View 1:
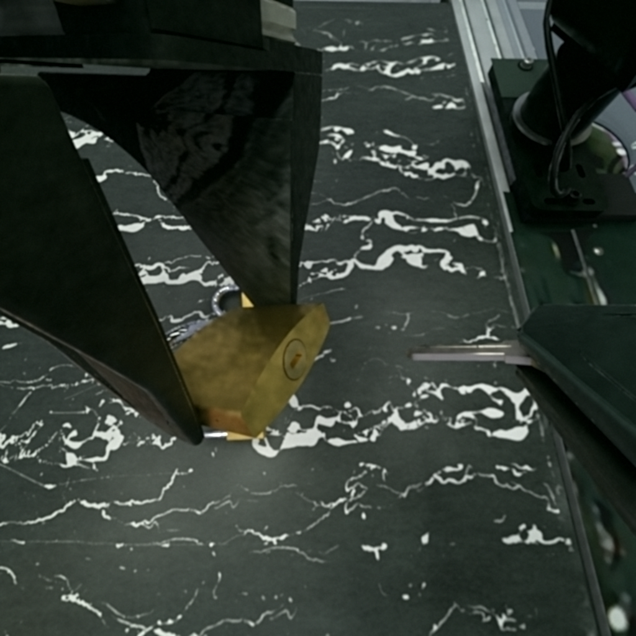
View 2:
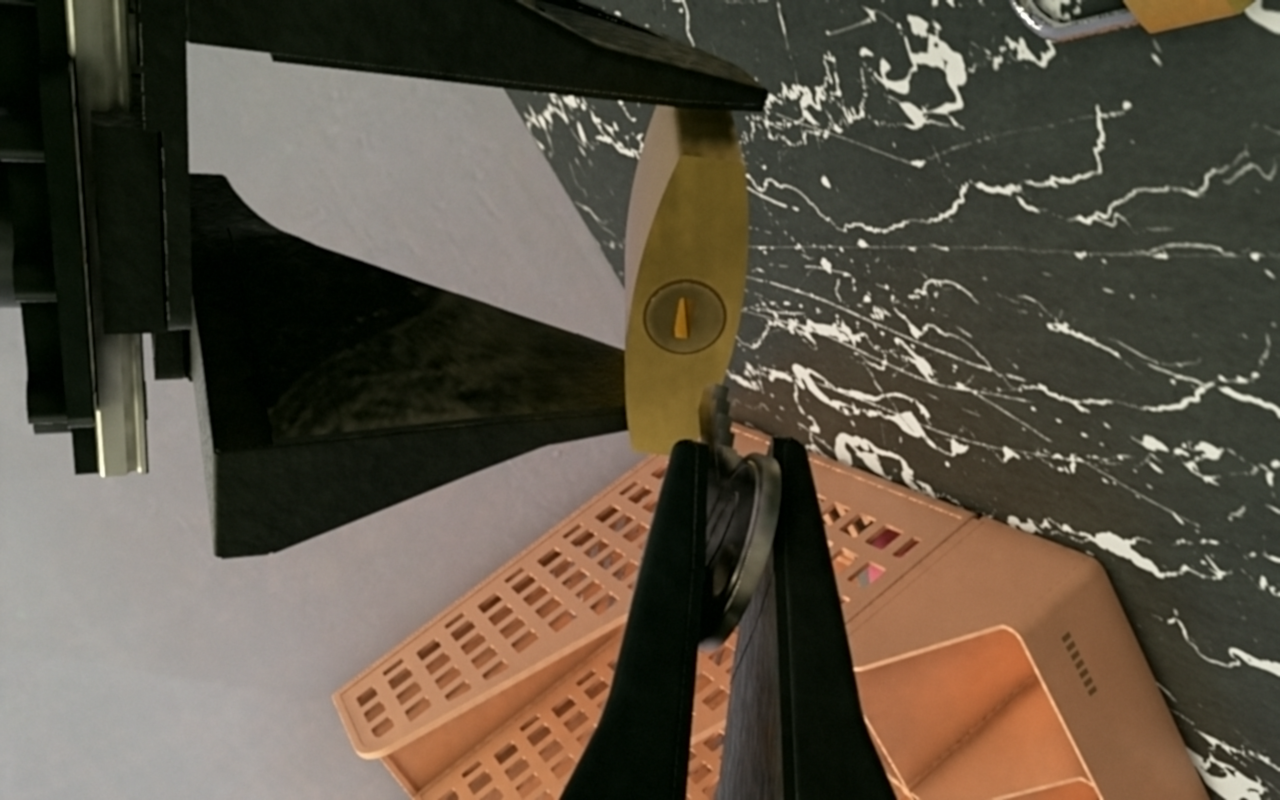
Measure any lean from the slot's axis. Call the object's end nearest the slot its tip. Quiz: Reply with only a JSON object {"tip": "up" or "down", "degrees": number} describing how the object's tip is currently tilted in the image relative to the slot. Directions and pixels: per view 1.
{"tip": "down", "degrees": 3}

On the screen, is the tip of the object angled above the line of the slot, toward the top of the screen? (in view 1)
No

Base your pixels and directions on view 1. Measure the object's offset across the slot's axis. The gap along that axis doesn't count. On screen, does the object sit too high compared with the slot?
Yes

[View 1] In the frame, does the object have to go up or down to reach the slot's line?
It has to go down in the frame.

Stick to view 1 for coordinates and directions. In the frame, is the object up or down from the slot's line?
It's up from the line in the frame.

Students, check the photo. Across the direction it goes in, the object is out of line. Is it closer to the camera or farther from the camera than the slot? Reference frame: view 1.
Farther

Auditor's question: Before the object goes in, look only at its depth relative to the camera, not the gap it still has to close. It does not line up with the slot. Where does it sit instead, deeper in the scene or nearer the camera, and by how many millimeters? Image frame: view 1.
Deeper in the scene, 4 mm
